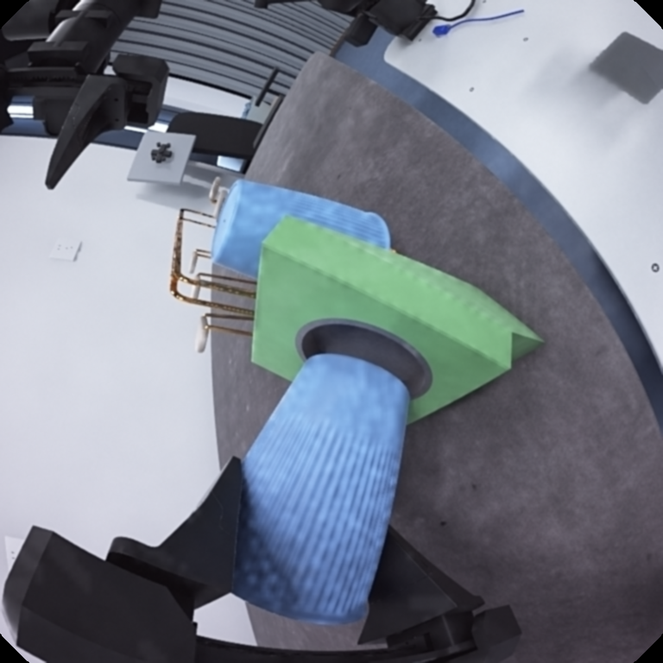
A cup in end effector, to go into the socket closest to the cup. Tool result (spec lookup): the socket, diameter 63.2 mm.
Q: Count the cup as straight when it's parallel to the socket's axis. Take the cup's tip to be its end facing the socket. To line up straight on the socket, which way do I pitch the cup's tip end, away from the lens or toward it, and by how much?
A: Away from the lens, 3°
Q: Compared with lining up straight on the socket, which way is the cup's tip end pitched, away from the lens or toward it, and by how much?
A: Toward the lens, 3°
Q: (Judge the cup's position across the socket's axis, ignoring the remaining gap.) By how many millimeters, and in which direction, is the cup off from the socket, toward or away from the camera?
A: 13 mm away from the camera
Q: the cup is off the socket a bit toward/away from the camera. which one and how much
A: away, 13 mm
